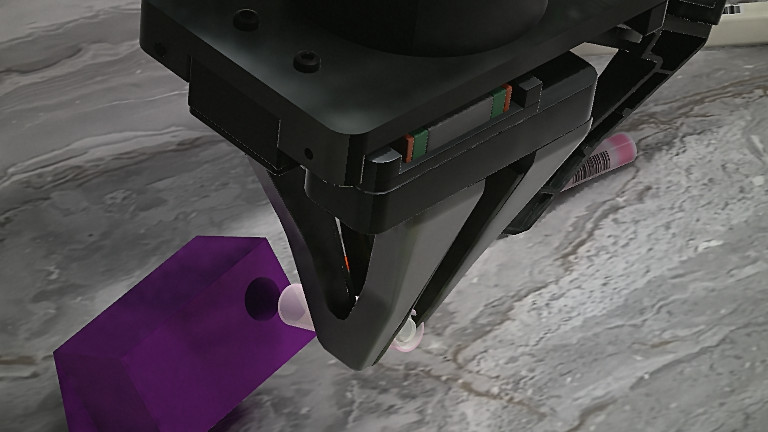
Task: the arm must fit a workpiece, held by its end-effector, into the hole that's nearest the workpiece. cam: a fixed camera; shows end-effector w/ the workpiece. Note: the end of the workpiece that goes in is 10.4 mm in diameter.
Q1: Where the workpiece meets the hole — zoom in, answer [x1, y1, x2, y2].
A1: [220, 260, 320, 360]
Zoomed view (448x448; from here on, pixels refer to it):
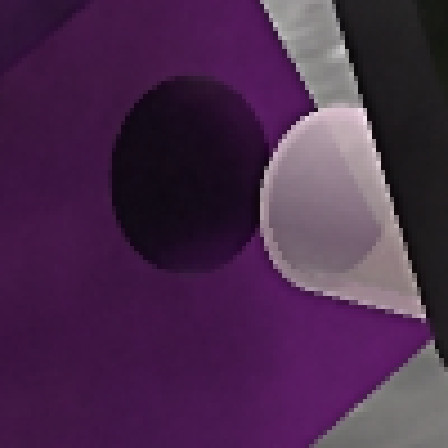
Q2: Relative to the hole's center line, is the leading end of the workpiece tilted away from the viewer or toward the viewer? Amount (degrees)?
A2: 4° toward
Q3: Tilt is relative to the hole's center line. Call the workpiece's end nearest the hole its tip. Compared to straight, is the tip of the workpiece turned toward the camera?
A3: Yes
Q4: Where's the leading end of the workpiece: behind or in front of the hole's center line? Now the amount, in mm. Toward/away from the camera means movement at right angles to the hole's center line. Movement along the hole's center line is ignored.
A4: 3.2 mm behind
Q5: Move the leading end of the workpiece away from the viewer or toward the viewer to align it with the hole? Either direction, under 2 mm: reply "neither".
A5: toward
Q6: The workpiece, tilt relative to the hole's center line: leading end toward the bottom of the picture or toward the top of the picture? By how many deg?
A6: 6° up
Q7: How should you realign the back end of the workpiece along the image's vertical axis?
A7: Tilt it up
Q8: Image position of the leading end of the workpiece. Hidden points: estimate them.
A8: (330, 198)
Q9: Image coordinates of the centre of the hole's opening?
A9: (190, 175)
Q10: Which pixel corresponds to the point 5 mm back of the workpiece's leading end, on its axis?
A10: (390, 212)
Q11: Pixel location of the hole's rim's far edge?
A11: (271, 179)
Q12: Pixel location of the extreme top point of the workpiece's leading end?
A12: (343, 104)
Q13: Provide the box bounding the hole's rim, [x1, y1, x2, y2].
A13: [109, 74, 271, 275]
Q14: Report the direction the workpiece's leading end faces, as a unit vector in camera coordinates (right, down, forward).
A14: [-0.67, -0.12, 0.73]
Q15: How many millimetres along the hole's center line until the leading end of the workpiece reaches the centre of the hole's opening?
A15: 8.5 mm
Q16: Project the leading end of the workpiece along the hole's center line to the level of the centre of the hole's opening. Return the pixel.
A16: (236, 192)
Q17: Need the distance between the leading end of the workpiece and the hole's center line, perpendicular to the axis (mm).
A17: 3.3
